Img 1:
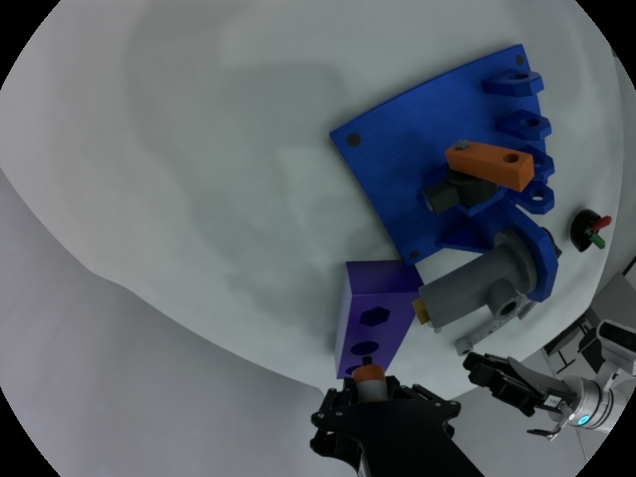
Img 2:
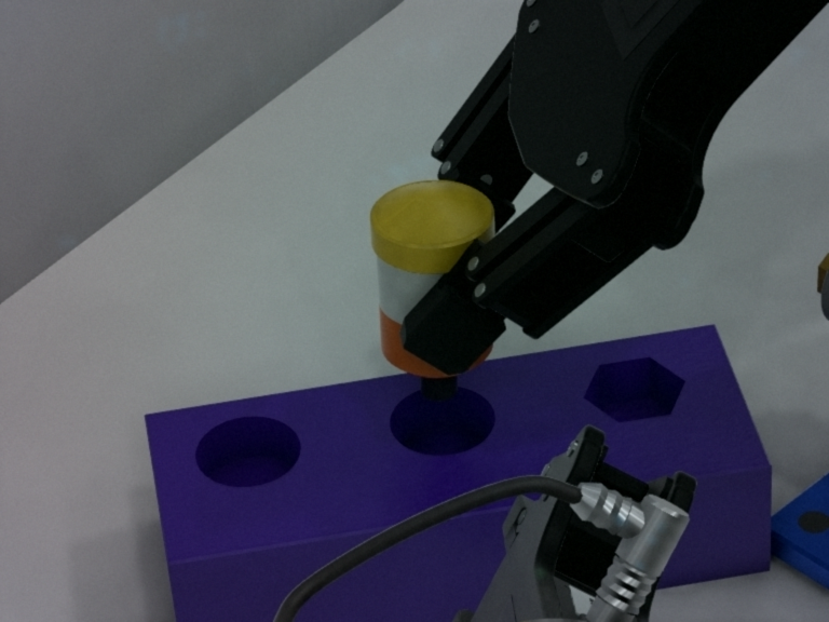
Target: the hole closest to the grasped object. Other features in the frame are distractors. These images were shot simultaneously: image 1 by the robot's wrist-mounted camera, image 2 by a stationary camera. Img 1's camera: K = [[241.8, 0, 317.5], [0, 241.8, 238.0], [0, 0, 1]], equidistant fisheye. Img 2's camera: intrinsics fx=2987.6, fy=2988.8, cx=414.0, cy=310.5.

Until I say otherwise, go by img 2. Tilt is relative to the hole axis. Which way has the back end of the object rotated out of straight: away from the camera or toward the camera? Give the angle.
Away from the camera, 4°
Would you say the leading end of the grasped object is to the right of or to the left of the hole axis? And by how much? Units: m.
0.000 m
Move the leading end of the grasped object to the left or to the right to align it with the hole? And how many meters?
0.000 m
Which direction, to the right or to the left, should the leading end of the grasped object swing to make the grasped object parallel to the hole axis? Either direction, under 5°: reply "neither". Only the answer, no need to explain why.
neither
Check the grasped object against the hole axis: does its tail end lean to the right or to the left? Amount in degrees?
2° right
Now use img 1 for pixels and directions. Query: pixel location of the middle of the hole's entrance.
(364, 348)
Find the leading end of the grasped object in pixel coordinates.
(366, 357)
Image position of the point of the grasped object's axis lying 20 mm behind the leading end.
(368, 378)
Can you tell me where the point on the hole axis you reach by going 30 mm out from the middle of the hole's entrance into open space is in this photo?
(370, 378)
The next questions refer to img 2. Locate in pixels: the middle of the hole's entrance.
(442, 420)
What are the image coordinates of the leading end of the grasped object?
(439, 392)
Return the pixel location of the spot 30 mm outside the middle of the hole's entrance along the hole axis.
(435, 325)
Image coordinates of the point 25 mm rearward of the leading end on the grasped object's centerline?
(435, 307)
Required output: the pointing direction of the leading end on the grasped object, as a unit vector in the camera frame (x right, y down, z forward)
[0.04, 0.82, 0.57]
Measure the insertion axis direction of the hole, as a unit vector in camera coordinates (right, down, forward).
[0.06, 0.77, 0.63]
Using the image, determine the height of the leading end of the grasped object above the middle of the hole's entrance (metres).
0.009
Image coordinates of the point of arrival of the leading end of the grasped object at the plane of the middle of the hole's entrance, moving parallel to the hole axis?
(441, 421)
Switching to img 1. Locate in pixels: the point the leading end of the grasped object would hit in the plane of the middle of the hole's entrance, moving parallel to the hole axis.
(365, 348)
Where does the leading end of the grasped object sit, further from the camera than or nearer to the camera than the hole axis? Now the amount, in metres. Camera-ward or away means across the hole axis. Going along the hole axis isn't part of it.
0.000 m
